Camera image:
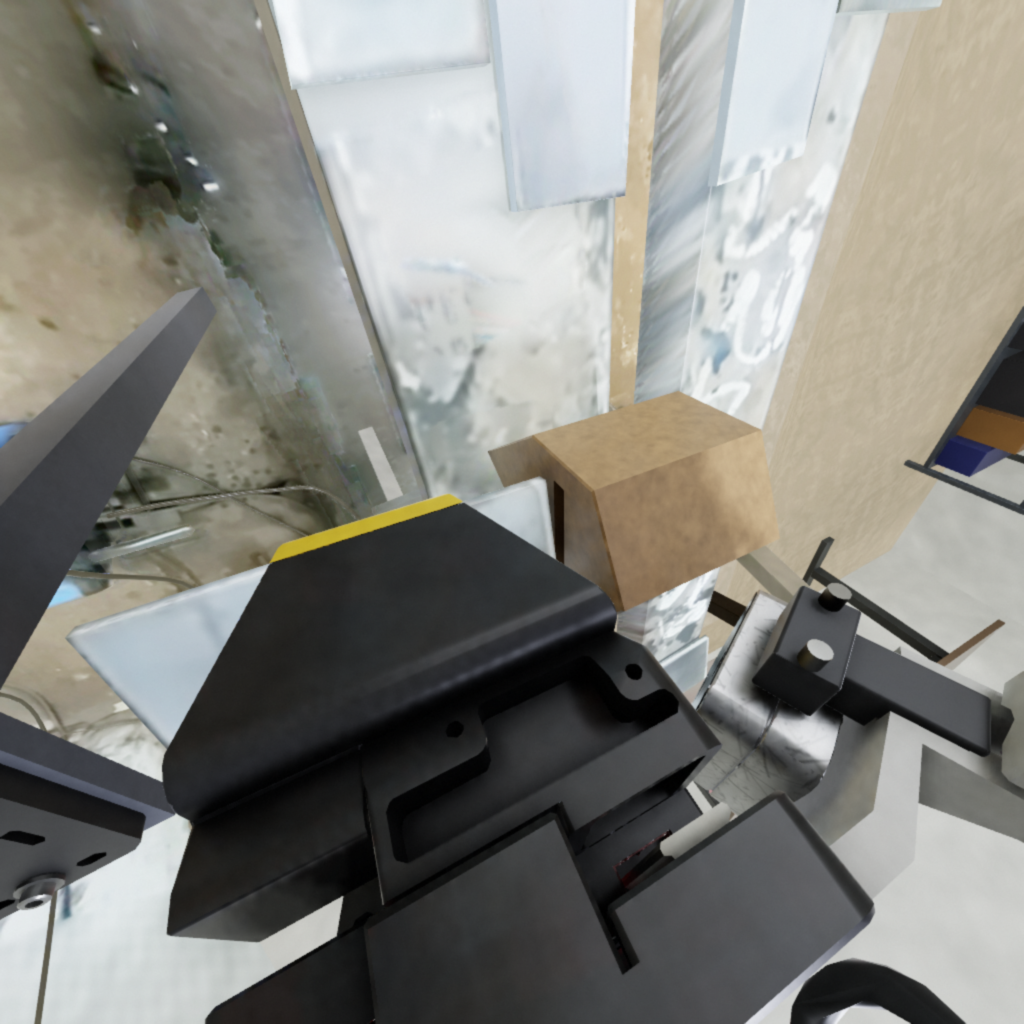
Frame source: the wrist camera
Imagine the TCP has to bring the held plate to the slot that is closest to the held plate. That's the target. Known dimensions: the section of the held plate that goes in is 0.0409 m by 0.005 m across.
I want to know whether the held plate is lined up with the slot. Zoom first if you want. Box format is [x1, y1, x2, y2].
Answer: [0, 260, 610, 870]
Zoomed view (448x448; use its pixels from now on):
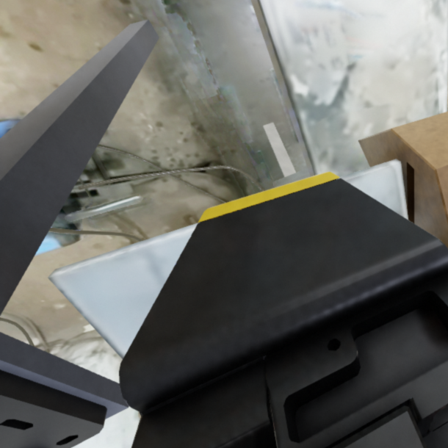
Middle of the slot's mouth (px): (410, 203)
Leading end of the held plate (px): (404, 200)
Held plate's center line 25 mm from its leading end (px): (354, 219)
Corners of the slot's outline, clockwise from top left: (406, 161), (414, 169), (414, 238), (407, 230)
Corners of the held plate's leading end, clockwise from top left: (396, 158), (401, 161), (412, 238), (407, 233)
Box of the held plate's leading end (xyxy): [396, 158, 412, 238]
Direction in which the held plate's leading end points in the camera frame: [0.91, -0.32, 0.28]
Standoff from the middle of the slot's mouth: 1.3 mm
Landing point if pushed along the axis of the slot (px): (407, 199)

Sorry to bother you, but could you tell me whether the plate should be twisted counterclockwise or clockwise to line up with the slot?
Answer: Clockwise

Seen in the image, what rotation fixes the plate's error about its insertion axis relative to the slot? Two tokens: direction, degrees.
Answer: clockwise 14

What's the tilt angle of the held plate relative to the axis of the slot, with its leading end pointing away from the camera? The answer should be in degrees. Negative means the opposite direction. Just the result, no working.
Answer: 0

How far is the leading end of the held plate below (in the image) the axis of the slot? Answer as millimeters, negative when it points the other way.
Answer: -2.2

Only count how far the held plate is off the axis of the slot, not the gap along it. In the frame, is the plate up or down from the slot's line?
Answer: It's up from the line in the frame.

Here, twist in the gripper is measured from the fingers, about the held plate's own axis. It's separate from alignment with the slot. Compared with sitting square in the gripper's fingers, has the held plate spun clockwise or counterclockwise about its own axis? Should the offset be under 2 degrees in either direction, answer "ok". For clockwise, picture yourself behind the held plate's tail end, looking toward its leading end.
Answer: Counterclockwise

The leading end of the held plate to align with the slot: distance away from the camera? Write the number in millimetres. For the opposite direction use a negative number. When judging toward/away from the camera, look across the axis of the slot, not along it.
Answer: -2.5
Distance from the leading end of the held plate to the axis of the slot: 3.4 mm
